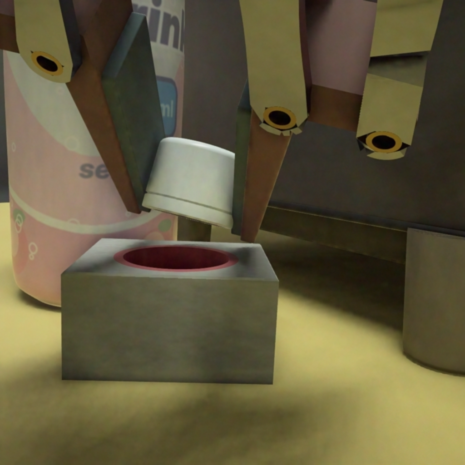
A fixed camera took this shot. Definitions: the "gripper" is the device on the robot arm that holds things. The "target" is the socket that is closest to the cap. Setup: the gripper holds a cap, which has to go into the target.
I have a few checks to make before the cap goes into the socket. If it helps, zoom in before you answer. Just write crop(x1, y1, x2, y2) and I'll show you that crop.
crop(50, 100, 290, 340)
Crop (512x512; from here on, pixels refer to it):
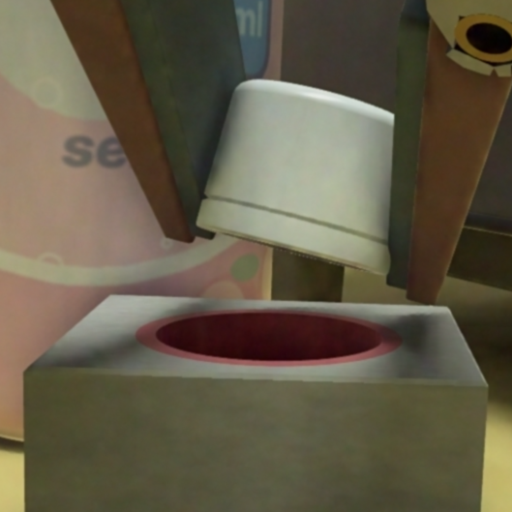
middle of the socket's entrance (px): (270, 334)
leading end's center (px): (292, 251)
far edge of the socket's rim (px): (272, 312)
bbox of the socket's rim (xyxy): [155, 312, 383, 361]
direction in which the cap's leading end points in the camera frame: [-0.25, 0.97, -0.02]
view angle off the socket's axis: 78°
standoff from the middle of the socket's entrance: 11.6 mm
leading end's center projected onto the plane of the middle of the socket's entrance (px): (289, 336)
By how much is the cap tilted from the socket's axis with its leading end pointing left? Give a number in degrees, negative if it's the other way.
13
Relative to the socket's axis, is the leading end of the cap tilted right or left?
left
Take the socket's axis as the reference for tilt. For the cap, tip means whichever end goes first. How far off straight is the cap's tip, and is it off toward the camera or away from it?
9°, toward the camera
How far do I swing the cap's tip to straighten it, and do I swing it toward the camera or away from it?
9°, away from the camera
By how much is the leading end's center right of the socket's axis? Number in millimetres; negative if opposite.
2.6
